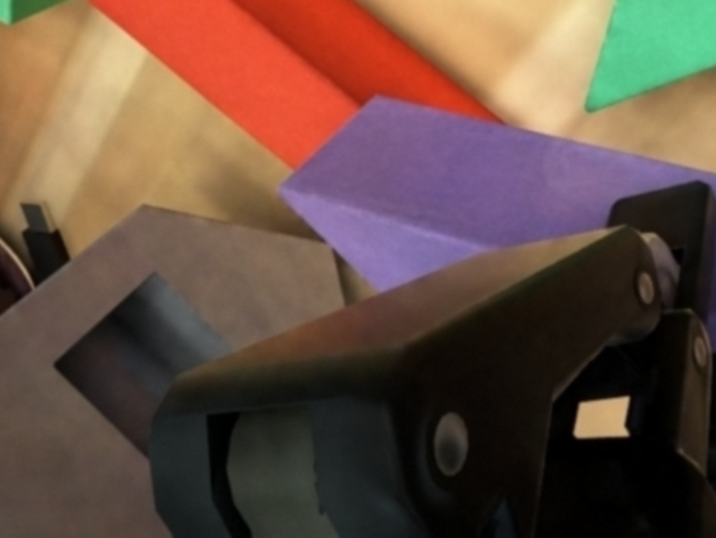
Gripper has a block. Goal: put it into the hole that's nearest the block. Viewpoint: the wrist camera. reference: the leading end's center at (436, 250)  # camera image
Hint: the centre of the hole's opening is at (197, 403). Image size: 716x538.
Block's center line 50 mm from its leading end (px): (565, 167)

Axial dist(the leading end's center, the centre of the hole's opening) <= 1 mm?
No
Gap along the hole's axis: 108.4 mm
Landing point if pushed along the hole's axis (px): (209, 394)
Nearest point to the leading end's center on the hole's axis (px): (425, 258)

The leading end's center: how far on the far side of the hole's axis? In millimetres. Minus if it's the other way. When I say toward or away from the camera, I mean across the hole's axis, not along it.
4.6

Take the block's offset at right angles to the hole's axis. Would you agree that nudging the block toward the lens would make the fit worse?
No

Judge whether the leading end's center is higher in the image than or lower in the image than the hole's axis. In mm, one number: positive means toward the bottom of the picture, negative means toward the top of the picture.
-0.3

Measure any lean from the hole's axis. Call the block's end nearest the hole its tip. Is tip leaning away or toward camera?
away

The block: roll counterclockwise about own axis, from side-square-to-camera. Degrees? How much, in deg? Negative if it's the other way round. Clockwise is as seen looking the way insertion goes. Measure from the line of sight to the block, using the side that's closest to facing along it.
18
